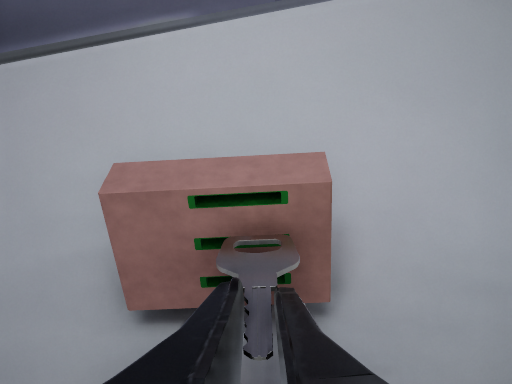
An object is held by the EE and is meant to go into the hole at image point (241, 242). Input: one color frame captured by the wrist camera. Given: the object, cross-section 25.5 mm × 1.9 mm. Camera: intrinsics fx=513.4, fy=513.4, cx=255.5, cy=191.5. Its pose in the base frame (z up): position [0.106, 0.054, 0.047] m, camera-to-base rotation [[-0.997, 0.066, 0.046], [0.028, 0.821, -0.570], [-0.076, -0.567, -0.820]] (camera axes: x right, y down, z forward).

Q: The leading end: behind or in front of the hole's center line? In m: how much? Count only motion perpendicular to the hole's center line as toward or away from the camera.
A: 0.006 m in front

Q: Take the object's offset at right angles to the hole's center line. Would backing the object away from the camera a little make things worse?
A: No

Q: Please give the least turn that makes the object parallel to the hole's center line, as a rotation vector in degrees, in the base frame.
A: [0, 0, 0]

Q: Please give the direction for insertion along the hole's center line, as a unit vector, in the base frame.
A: [0.00, -0.91, -0.42]

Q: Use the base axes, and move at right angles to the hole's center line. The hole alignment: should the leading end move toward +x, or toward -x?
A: +x

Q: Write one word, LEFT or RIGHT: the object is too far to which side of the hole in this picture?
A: RIGHT

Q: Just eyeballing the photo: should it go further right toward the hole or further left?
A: It should go further left.

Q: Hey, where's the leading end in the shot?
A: [257, 237]

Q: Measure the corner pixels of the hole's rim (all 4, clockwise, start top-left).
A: [200, 238], [282, 234], [283, 245], [201, 249]

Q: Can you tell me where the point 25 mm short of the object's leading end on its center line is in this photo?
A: [257, 288]

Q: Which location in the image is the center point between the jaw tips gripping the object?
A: [256, 281]

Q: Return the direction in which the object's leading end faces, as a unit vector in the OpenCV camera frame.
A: [0.00, -0.50, 0.86]

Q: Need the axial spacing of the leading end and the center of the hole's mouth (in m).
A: 0.005

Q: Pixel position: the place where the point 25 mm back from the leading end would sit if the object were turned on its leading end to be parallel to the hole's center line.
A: [257, 289]

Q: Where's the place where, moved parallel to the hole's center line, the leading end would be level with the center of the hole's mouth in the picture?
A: [257, 228]
